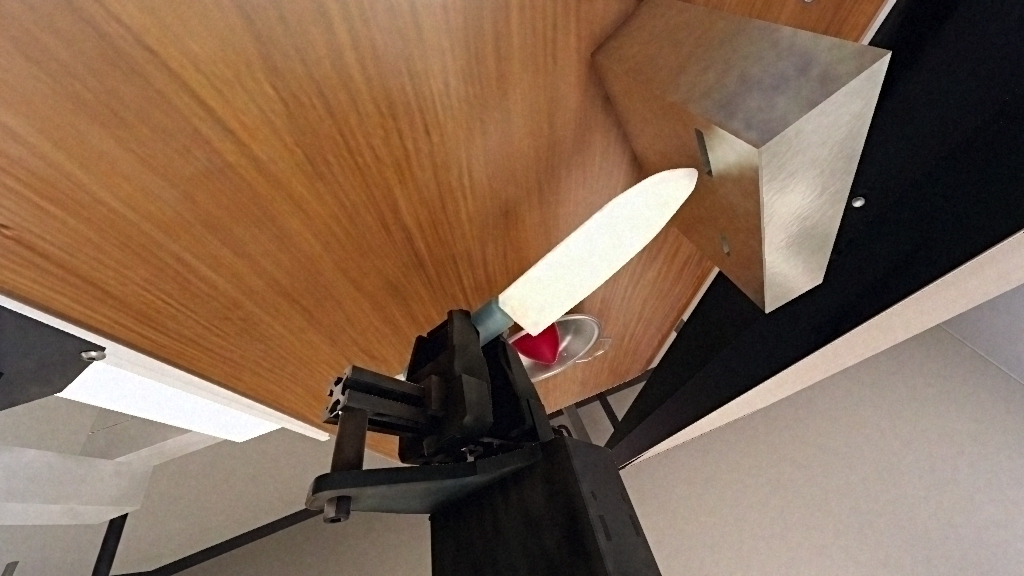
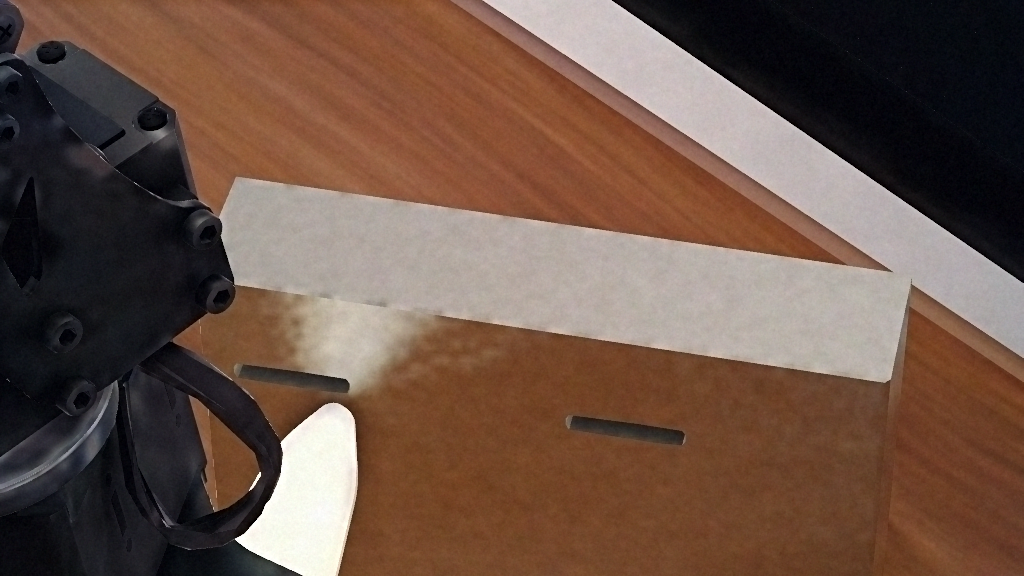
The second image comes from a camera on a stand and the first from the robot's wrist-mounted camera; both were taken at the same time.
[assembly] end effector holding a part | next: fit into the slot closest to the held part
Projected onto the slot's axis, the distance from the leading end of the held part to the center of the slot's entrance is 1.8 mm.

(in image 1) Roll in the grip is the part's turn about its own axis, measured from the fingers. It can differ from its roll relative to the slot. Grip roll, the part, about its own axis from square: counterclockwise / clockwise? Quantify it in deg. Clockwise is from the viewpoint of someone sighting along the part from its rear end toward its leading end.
Counterclockwise, 14°

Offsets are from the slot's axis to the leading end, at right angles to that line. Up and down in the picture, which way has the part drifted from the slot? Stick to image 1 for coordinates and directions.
Down

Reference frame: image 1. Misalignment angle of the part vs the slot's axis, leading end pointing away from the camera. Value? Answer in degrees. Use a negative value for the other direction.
1

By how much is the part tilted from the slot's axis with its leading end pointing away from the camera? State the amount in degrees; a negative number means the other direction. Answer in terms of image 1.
1

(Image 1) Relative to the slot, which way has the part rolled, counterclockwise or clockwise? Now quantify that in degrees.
Counterclockwise, 21°

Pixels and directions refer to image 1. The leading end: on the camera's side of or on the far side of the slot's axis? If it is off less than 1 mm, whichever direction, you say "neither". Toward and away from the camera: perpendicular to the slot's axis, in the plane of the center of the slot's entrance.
Far side

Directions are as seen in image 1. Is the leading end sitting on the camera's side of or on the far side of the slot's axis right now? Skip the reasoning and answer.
Far side

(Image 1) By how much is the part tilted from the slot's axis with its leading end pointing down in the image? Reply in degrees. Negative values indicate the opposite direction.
0
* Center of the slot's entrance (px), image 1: [704, 154]
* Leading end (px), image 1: [697, 171]
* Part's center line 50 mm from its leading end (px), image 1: [574, 264]
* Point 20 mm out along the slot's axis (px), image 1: [646, 199]
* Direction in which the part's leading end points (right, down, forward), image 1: [0.75, -0.59, -0.31]
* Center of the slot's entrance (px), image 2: [291, 378]
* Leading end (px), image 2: [334, 404]
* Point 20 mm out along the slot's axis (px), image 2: [261, 458]
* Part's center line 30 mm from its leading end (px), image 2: [288, 526]
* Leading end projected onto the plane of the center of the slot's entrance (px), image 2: [337, 396]
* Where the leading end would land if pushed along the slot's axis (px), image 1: [702, 167]
